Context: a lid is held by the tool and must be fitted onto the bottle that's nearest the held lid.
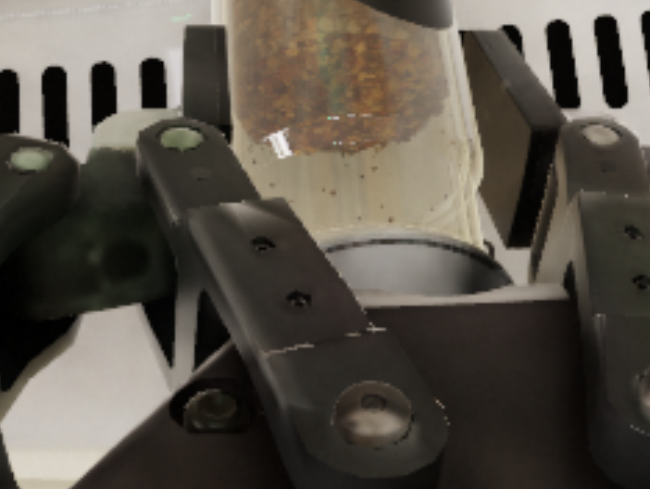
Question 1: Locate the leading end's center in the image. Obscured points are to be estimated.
(366, 335)
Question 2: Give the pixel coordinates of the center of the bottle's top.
(358, 277)
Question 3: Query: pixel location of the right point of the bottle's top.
(486, 262)
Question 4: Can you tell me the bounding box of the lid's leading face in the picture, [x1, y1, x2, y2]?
[210, 226, 518, 421]
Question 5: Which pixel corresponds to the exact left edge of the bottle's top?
(229, 288)
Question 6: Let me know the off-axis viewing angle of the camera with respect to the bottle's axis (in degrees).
67
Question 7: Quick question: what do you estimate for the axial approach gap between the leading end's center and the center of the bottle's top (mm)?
10
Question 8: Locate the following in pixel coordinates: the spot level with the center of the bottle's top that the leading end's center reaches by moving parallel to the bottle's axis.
(361, 277)
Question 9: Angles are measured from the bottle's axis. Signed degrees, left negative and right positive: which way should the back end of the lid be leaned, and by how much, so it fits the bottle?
-3°
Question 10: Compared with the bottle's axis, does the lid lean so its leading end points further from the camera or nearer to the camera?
Further
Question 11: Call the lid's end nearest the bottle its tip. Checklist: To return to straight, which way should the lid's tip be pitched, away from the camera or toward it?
The tip should be pitched 19° toward the camera.
